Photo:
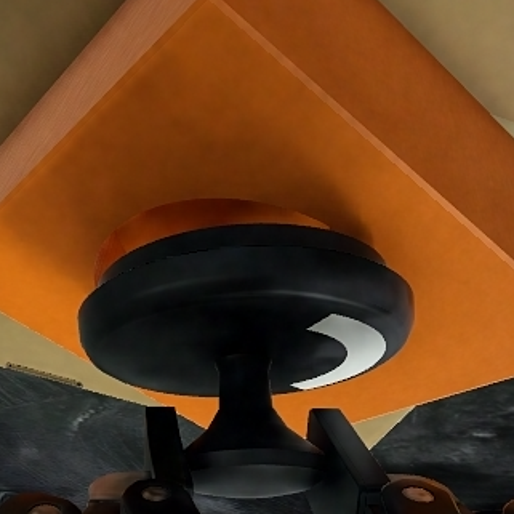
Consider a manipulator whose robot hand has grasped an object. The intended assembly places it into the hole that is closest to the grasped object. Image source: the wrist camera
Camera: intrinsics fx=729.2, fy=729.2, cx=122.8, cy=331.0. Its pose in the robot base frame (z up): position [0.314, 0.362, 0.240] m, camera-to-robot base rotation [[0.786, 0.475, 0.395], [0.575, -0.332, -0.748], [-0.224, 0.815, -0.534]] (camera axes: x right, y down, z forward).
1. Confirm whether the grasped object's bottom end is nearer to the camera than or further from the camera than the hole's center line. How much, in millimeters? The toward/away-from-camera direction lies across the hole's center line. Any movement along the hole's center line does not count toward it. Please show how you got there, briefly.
Leading end at (238, 293), hole at (233, 302)
Gap along the axis ≈ 10.6 mm
Pushed straight in, it lands at (244, 259)
Its miss has a component of 44.0 px nearer to the camera
Scale that way ≈ 2.43 px/mm
Offset = 44.0 / 2.43 = 18.1 mm
Final answer: 18.1 mm nearer
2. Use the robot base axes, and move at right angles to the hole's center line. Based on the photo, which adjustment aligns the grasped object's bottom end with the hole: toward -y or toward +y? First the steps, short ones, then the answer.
Move to the right ≈ -0.8 mm, along [0.79, 0.61, 0.00]
Move further from the camera ≈ 18.1 mm, along [0.61, -0.79, 0.00]
y: -0.8 × 0.61 + 18.1 × -0.79 = -14.8 mm
Final answer: -y
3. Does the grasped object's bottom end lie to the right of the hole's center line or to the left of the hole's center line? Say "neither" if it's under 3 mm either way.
neither
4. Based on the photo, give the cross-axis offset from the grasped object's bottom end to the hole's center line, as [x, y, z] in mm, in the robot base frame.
[10.4, -14.9, 0.0]
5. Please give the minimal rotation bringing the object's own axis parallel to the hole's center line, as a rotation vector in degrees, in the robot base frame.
[-3, -18, 0]
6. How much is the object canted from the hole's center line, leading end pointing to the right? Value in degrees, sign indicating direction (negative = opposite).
-12
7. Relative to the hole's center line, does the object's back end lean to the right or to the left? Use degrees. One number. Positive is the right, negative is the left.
12
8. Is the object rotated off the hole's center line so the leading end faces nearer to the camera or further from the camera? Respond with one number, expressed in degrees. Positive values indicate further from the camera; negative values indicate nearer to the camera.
-13
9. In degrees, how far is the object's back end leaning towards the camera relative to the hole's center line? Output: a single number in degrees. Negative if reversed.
-13
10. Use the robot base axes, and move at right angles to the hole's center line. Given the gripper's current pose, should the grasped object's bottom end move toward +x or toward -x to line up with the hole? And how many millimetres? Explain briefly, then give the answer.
Move to the right ≈ -0.8 mm, along [0.79, 0.61, 0.00]
Move further from the camera ≈ 18.1 mm, along [0.61, -0.79, 0.00]
x: -0.8 × 0.79 + 18.1 × 0.61 = 10.4 mm
Final answer: 10.4 mm +x
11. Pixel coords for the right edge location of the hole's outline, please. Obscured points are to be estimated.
(381, 327)
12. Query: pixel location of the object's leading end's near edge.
(260, 223)
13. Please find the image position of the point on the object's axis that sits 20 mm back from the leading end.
(243, 373)
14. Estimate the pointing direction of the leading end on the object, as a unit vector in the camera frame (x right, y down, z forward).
[0.00, -0.93, 0.36]
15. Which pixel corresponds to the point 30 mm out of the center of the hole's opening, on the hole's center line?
(216, 399)
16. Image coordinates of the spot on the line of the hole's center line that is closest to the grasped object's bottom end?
(227, 334)
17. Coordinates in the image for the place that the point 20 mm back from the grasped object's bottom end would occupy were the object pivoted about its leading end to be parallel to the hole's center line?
(226, 364)
